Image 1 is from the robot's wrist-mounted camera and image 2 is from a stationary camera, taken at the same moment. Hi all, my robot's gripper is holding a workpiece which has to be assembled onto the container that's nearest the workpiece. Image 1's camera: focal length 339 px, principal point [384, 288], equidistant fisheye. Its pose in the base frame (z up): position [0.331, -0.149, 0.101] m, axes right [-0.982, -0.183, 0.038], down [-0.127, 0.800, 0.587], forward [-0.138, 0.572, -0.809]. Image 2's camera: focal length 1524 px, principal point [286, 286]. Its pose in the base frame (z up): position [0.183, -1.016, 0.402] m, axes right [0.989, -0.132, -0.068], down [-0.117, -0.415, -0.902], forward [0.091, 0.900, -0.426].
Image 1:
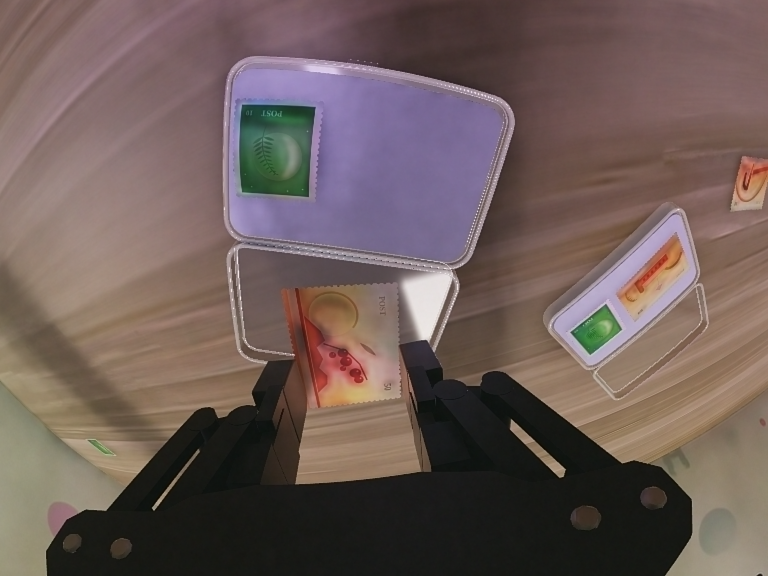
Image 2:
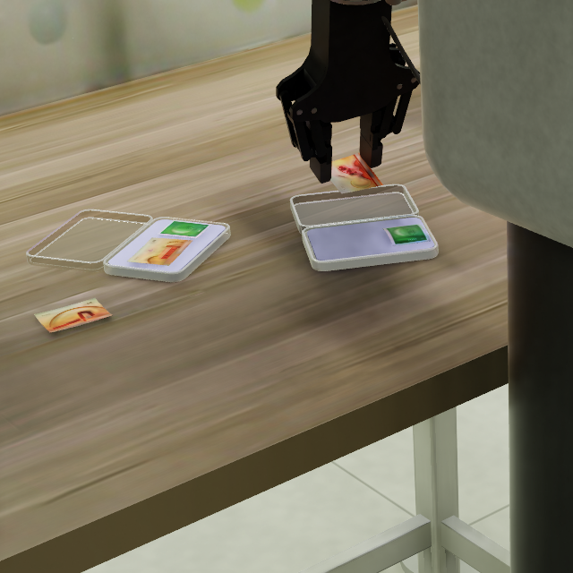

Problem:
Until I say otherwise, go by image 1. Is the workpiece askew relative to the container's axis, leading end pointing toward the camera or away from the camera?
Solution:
away

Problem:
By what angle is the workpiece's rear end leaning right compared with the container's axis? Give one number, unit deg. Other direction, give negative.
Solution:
1.5

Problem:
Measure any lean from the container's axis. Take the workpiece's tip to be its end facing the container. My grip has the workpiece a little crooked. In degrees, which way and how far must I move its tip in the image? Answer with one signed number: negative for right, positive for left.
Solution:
-1.5°

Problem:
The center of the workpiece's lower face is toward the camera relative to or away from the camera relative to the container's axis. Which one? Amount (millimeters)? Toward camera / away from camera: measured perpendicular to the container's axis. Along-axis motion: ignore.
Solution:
14 mm away

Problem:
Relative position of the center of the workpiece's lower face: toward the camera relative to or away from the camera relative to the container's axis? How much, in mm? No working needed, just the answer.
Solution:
14 mm away
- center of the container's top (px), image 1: [346, 255]
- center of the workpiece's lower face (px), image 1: [346, 349]
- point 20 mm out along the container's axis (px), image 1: [342, 292]
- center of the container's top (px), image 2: [360, 221]
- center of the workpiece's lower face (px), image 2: [350, 175]
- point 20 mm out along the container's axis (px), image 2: [359, 193]
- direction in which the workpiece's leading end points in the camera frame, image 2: [0.05, 0.79, 0.62]
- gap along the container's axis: 28 mm
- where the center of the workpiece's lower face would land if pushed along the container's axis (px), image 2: [352, 214]
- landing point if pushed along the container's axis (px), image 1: [350, 290]
